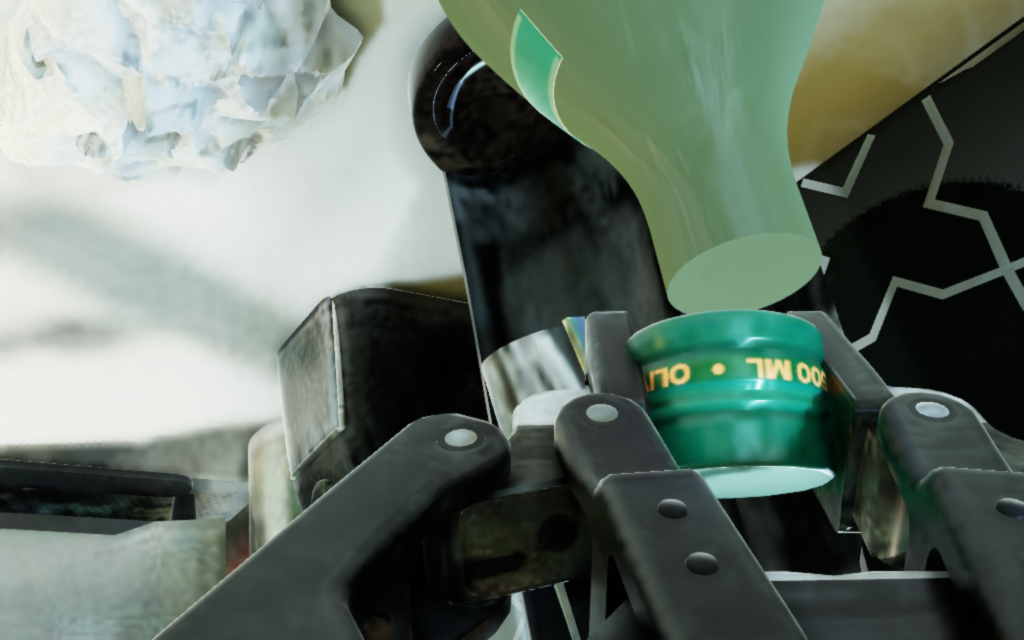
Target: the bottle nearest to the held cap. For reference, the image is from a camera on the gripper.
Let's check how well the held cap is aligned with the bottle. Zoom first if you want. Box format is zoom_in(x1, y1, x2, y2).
zoom_in(550, 150, 980, 580)
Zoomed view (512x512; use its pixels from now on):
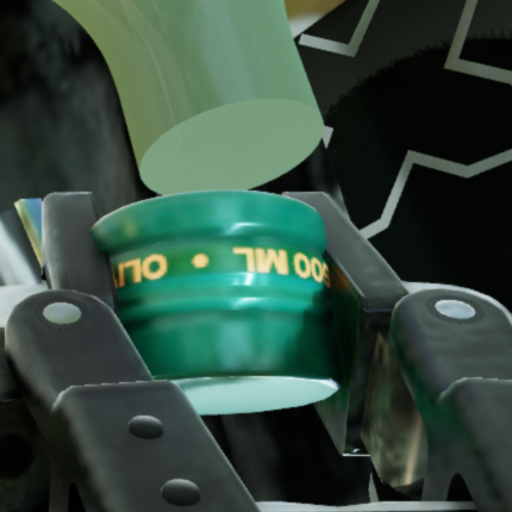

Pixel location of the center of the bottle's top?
(230, 152)

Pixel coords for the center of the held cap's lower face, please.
(202, 225)

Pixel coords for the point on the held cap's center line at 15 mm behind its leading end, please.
(211, 335)

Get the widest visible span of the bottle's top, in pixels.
192

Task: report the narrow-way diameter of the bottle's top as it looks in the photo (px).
87

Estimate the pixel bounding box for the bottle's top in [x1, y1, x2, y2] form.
[139, 98, 323, 199]

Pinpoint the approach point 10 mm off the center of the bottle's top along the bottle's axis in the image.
(250, 215)

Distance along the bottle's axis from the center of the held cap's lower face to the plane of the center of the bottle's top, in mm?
8.9 mm

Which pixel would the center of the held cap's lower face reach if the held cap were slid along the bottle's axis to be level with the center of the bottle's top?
(186, 169)

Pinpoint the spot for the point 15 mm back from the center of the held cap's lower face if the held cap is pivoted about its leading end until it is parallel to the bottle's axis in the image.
(232, 327)

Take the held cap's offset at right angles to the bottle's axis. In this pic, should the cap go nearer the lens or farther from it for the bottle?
Nearer

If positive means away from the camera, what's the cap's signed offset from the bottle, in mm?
+1.3 mm

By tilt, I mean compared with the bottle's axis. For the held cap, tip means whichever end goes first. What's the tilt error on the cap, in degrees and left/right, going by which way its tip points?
10.9° right

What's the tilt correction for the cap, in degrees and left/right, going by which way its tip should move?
10.9° left

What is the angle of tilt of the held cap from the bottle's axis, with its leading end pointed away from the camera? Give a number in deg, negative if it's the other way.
-7.0

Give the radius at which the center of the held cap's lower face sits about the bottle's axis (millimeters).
6.5
